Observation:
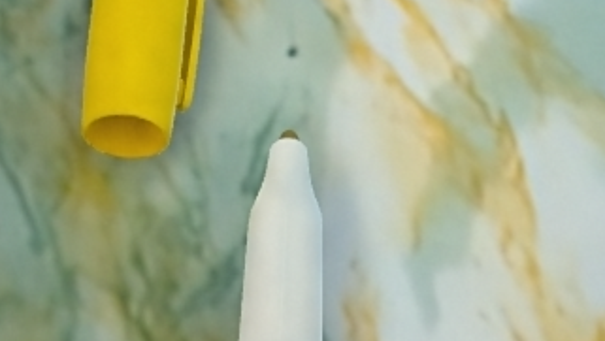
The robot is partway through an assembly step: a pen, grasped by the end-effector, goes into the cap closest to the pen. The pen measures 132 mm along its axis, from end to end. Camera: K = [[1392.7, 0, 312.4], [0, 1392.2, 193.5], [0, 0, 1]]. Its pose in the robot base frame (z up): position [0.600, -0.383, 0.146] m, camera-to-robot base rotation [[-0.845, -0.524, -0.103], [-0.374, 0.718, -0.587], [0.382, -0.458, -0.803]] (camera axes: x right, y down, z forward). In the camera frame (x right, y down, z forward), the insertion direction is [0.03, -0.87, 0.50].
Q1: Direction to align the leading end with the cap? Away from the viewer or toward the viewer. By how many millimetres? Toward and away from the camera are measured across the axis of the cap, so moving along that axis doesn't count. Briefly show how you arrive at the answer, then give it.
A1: Leading end at (289, 130), cap at (125, 136)
Gap along the axis ≈ 2.3 mm
Pushed straight in, it lands at (290, 114)
Its miss has a component of 35.6 px toward the viewer
Scale that way ≈ 4.54 px/mm
Offset = 35.6 / 4.54 = 7.8 mm
So: Away, 7.8 mm

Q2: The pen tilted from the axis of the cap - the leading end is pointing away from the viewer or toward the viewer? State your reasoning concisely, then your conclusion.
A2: If it were straight, the pen would be seen about 58° from end-on
It's seen about 54° from end-on
Its rear end leans 58 - 54 = 4° toward the viewer, so its leading end points away from the viewer
So: Away

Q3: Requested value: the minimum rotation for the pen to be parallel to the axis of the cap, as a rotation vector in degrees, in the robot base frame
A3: [-3, -1, 1]

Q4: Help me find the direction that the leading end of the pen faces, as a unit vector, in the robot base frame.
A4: [0.36, -0.93, -0.05]

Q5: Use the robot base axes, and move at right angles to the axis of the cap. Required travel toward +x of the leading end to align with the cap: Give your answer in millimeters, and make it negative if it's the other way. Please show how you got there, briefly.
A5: Move to the right ≈ -19.0 mm, along [-0.89, -0.36, 0.28]
Move away from the viewer ≈ 7.8 mm, along [-0.26, -0.12, -0.96]
x: -19.0 × -0.89 + 7.8 × -0.26 = 14.9 mm
So: 14.9
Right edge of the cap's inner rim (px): (165, 139)
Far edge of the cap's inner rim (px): (126, 156)
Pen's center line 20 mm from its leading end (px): (283, 282)
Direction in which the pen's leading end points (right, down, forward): [0.02, -0.84, 0.55]
